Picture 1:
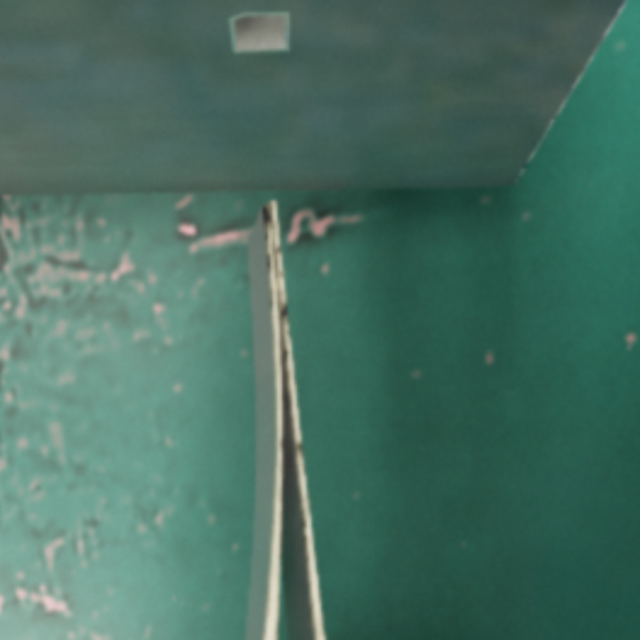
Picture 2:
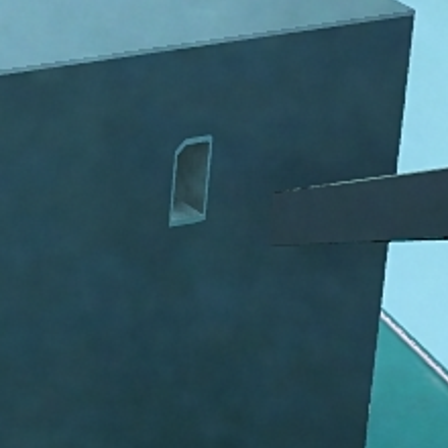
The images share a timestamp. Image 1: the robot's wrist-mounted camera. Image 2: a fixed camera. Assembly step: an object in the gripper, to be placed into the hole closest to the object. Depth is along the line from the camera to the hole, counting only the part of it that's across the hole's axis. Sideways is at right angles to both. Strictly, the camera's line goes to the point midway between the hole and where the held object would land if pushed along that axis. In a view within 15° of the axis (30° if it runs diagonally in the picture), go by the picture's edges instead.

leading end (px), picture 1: (262, 219)
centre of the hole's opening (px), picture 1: (260, 33)
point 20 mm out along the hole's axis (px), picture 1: (264, 263)
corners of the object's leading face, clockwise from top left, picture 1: (263, 198), (277, 200), (261, 239), (246, 238)
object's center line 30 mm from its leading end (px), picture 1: (272, 542)
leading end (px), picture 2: (272, 218)
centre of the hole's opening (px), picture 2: (190, 180)
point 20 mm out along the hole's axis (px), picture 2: (290, 242)
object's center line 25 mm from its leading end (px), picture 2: (408, 212)
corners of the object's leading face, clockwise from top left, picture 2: (270, 191), (279, 192), (275, 246), (266, 245)
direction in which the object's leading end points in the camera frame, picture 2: [-0.54, 0.01, 0.84]
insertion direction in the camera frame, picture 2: [-0.54, -0.37, 0.76]
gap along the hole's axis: 1.7 cm
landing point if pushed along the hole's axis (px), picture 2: (190, 168)
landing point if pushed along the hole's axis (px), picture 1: (258, 27)
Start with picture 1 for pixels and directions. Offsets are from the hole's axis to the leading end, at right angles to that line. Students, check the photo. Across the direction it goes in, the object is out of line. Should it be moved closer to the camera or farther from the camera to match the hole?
Farther
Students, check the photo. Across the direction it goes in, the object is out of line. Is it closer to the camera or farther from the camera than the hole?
Closer
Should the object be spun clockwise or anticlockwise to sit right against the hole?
anticlockwise
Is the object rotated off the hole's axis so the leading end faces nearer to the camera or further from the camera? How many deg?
further, 22°
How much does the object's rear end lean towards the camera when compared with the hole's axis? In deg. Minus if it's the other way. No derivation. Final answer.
22
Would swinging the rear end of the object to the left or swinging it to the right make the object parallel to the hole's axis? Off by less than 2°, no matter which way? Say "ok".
ok
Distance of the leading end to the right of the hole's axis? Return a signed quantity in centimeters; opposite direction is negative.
0.0
